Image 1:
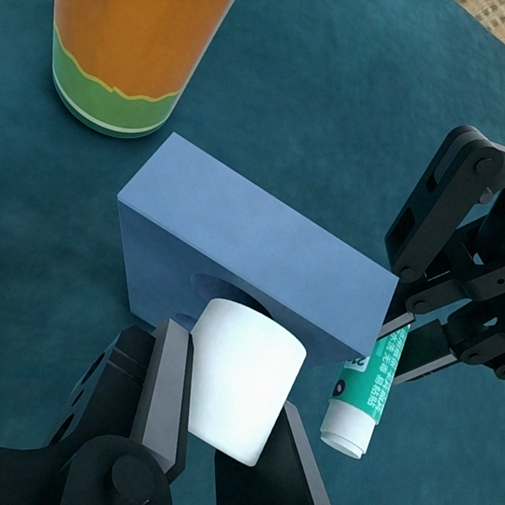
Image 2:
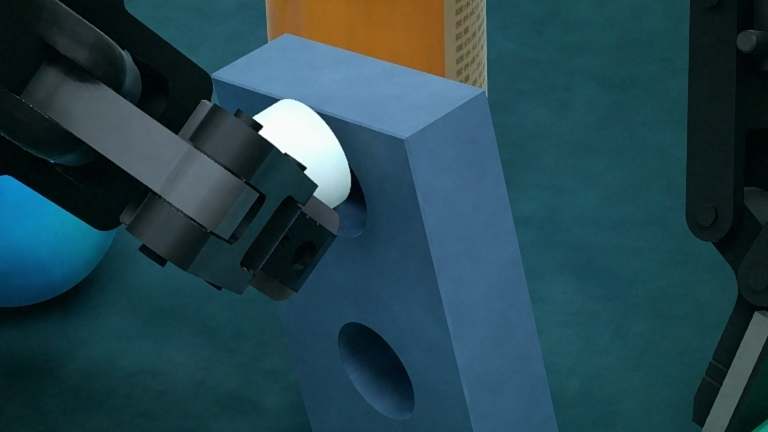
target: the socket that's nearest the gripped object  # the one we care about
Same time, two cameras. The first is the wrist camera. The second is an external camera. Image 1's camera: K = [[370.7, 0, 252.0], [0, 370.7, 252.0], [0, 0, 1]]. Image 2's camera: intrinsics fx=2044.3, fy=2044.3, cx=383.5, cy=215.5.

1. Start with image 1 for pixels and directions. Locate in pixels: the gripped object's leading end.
(256, 329)
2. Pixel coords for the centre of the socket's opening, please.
(231, 302)
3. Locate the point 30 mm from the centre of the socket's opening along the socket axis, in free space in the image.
(168, 408)
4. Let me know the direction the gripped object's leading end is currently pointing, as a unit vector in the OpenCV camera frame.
[0.47, -0.78, 0.41]
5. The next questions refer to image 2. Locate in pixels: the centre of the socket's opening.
(327, 185)
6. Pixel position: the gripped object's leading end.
(310, 151)
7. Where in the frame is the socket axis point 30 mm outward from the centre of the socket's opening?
(221, 249)
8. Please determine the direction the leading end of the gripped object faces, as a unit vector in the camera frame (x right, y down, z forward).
[0.72, -0.49, 0.49]
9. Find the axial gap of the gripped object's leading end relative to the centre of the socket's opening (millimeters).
6
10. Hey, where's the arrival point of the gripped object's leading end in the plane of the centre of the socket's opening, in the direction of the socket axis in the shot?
(333, 137)
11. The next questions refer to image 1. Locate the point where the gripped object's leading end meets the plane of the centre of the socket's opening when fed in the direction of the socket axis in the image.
(269, 305)
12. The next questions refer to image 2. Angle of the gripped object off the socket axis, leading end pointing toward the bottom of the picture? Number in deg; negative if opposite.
-1
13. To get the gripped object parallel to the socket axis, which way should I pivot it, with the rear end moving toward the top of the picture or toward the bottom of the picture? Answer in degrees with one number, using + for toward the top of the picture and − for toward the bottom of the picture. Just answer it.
1
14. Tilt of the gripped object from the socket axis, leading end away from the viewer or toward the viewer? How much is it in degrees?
1 deg toward
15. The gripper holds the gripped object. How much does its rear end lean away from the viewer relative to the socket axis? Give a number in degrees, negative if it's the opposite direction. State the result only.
1
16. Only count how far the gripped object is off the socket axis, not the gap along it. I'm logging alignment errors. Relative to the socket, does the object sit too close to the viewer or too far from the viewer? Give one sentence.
It sits too close to the viewer.
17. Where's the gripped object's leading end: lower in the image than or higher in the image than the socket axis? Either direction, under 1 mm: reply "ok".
higher
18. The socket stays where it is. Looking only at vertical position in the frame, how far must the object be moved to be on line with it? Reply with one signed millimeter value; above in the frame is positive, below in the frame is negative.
-8 mm
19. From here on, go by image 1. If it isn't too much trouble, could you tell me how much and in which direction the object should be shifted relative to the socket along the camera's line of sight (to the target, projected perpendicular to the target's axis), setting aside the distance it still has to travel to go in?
13 mm away from the camera
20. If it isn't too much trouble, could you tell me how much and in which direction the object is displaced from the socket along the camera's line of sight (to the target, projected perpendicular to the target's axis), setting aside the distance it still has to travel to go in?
13 mm toward the camera
